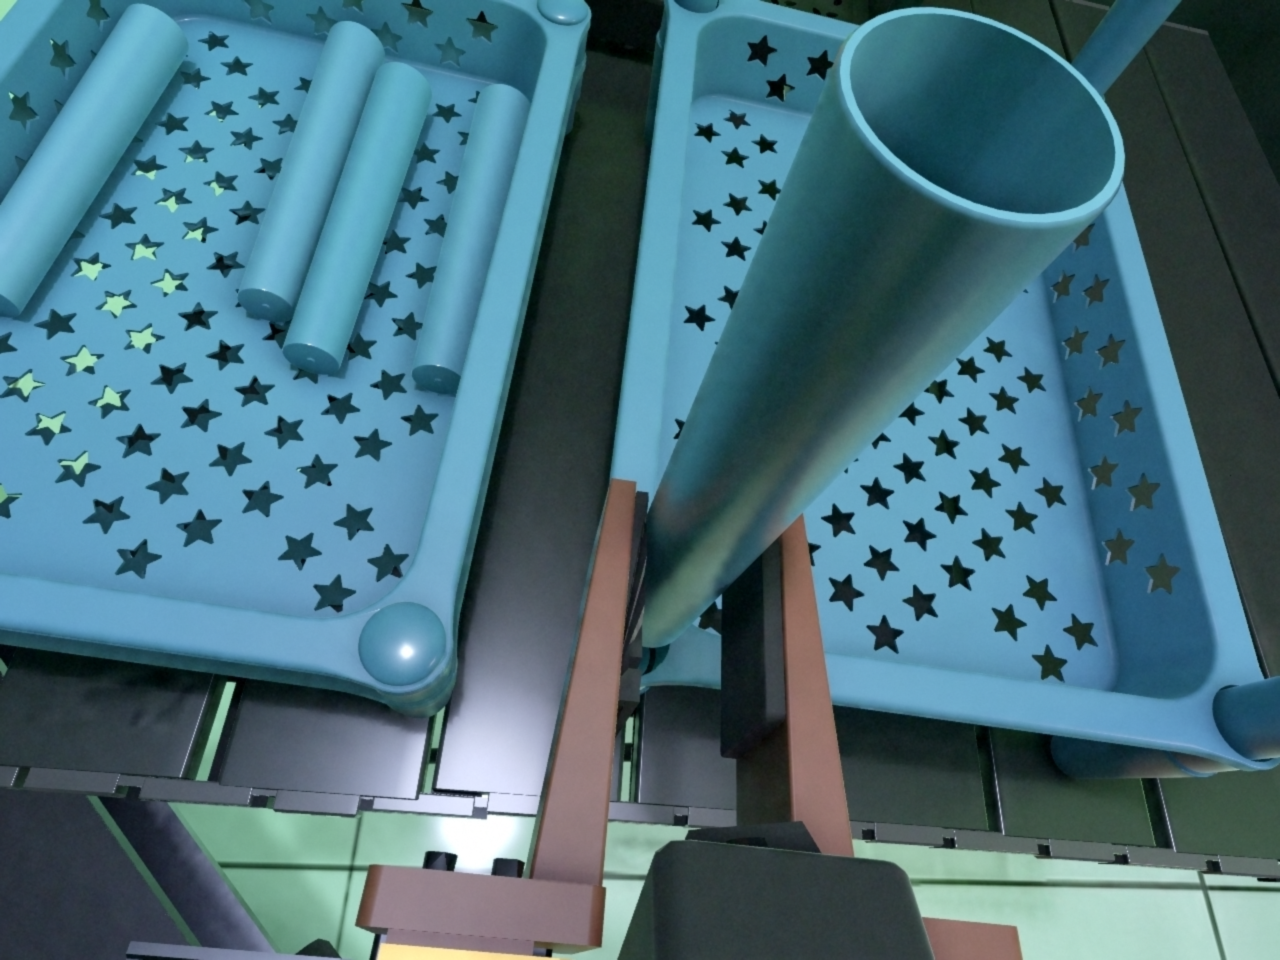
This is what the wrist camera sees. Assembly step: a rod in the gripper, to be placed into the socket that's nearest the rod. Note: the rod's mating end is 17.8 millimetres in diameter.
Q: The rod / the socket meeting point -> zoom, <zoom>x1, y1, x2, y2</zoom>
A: <zoom>550, 510, 770, 730</zoom>
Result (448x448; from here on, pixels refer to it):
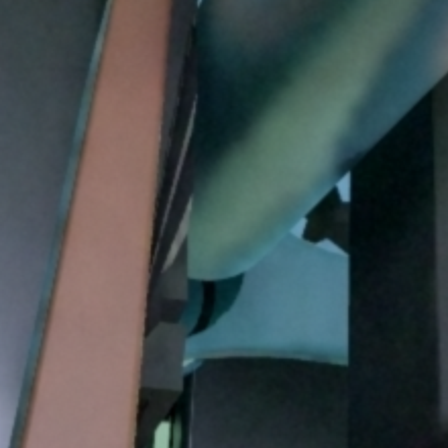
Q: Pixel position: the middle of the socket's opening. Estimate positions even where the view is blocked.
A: (163, 255)
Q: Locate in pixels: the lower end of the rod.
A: (202, 203)
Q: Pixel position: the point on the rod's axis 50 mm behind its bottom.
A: (312, 38)
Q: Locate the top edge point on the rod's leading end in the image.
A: (202, 127)
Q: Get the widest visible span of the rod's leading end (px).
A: 160 px
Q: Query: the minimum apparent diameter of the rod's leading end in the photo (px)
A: 151 px
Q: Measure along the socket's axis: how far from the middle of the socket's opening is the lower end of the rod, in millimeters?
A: 13 mm
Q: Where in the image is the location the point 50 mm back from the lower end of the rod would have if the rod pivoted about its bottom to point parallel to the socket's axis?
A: (316, 28)
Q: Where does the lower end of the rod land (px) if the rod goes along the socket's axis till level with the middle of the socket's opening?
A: (182, 235)
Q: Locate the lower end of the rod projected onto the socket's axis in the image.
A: (182, 224)
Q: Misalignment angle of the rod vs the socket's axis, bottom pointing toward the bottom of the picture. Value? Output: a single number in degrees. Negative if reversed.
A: -1
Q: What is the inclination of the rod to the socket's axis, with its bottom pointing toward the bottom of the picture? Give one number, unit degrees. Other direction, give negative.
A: -1
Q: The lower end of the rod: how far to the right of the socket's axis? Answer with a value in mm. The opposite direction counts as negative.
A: +2
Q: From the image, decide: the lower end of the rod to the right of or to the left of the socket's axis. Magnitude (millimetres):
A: Right, 2 mm
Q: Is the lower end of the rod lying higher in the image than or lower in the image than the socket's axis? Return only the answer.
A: Higher
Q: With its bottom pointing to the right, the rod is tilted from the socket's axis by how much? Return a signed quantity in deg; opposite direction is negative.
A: 0
